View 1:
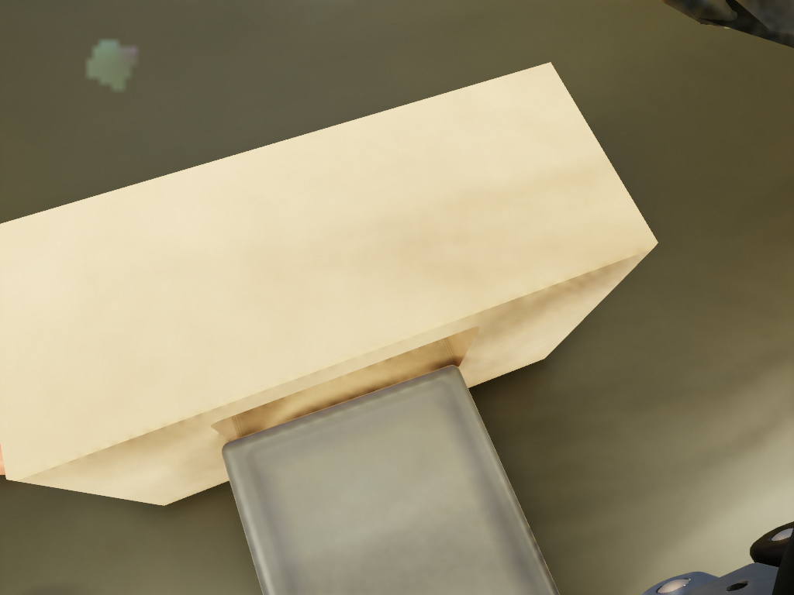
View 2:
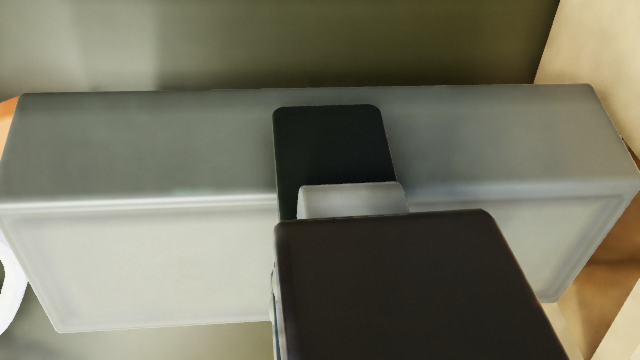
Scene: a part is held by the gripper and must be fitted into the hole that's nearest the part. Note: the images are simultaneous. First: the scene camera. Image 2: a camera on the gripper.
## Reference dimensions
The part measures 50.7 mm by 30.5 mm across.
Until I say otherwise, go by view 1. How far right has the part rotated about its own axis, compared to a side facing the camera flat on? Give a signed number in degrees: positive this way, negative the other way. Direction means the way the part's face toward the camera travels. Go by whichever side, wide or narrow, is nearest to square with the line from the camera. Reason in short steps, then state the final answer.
Across its leading end, its midline runs from [223, 457] to [439, 381]
Square to the camera, that would run from [226, 460] to [443, 375]
So it's rolled about 10° right
Final answer: +10

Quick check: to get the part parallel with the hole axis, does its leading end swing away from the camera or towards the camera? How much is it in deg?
0 deg

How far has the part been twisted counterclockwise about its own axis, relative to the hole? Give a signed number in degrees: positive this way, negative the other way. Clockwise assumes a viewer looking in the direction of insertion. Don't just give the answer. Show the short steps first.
Across its leading end, its midline runs from [223, 457] to [439, 381]
Matched to the hole, that would run from [225, 460] to [443, 376]
So it's rolled about 9° clockwise
Final answer: -9

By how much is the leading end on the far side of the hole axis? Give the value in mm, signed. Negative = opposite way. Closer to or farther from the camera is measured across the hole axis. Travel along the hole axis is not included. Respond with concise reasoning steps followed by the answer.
View 1: leading end at [338, 417], hole at [352, 392]
View 2: leading end at [575, 199], hole at [594, 243]
Let g be the gap along the axis, d the offset away from view 1's camera, and s the offset to the right in view 1
s ≈ -4.7 mm
In view 1 it looks 3.9 mm out along the axis: 0.98 g + 0.21 d = 3.9
In view 2 it looks -10.9 mm across the axis (down is positive): -0.72 d + 0.69 s = -10.9
Solving: g = 1.7 mm, d = 10.6 mm
Final answer: +10.6
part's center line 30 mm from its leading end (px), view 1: [388, 554]
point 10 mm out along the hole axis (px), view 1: [369, 438]
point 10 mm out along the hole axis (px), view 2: [555, 245]
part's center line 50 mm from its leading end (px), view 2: [374, 207]
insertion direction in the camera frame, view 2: [0.99, -0.03, 0.12]
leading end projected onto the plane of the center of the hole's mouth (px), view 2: [581, 199]
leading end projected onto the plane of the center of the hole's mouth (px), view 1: [335, 409]

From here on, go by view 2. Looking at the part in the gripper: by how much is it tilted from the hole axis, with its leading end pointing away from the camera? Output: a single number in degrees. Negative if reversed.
0
